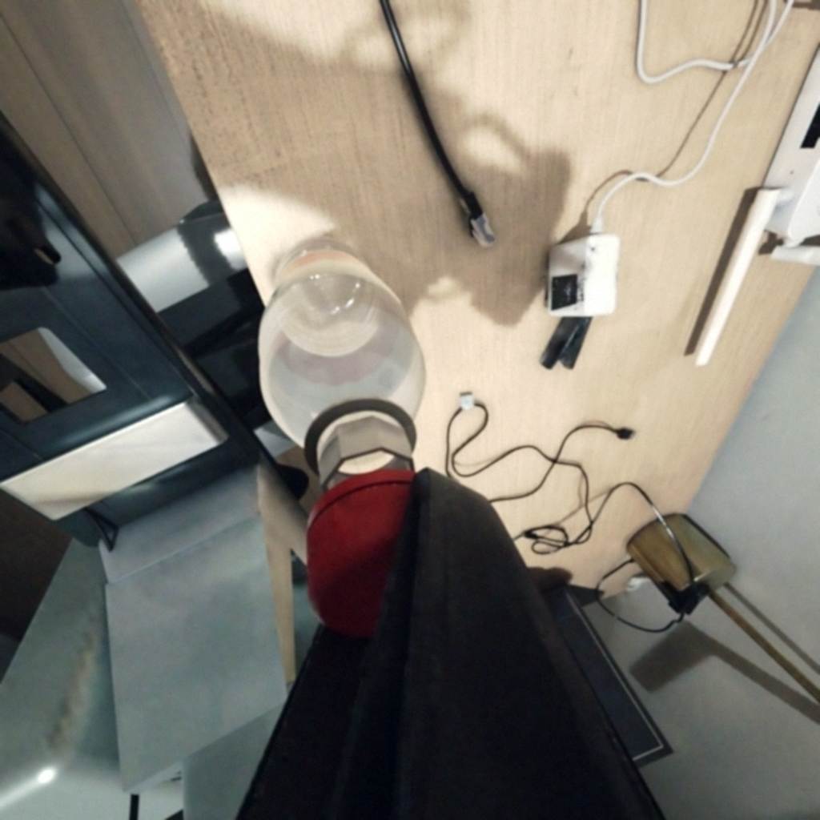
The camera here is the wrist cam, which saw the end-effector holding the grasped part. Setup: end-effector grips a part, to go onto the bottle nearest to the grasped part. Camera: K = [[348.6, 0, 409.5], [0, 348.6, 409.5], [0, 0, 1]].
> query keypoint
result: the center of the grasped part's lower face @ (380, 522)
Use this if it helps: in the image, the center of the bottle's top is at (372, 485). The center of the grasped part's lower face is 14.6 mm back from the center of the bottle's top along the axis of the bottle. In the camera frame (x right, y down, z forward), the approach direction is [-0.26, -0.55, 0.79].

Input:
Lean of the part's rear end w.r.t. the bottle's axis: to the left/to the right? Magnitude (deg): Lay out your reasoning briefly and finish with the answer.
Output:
Leading end at (380, 522)
10 mm back along its center line: (388, 563)
If it were straight, that would be at (390, 563)
The difference has a component of 2.2 px to the left
At about 5.2 px/mm, that's 2.2 / 5.2 = 0.4 mm
Its rear end leans asin(0.4 / 10) = 2° that way, so its leading end points to the right
So: left, 2°
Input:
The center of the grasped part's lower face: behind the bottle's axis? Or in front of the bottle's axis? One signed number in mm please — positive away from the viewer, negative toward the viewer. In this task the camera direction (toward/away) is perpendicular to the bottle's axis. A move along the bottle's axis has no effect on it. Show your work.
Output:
Leading end at (380, 522), bottle at (372, 485)
Gap along the axis ≈ 14.6 mm
Pushed straight on, it lands at (369, 475)
Its miss has a component of 10.6 px toward the viewer
Scale that way ≈ 2.74 px/mm
Offset = 10.6 / 2.74 = 3.9 mm
So: -3.9
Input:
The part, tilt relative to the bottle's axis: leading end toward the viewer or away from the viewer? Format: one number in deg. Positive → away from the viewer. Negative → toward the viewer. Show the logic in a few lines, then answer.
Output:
If it were straight, the part would be seen about 53° from end-on
It's seen about 51° from end-on
Its rear end leans 53 - 51 = 2° toward the viewer, so its leading end points away from the viewer
So: +2
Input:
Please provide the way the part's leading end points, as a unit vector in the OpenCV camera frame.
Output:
[-0.22, -0.53, 0.82]
